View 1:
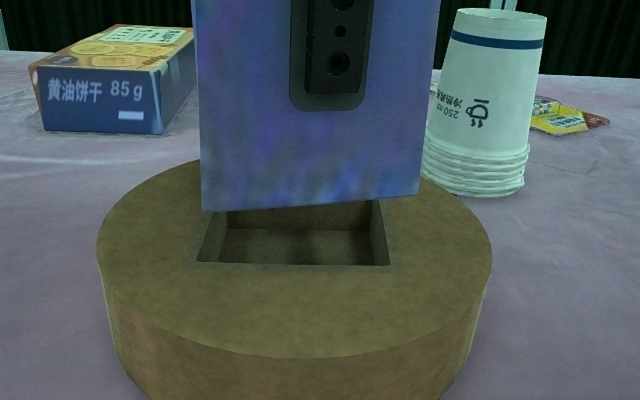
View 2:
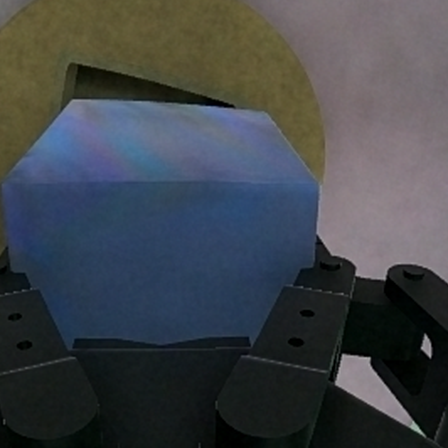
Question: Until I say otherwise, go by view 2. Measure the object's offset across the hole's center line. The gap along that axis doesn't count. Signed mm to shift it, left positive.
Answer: 14.2 mm
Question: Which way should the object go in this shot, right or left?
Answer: It should go left.
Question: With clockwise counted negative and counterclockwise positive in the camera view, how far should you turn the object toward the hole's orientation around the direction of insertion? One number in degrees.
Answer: -11°
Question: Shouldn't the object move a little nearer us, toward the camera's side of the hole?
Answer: Yes
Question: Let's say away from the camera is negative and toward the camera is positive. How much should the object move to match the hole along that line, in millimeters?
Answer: +2.0 mm
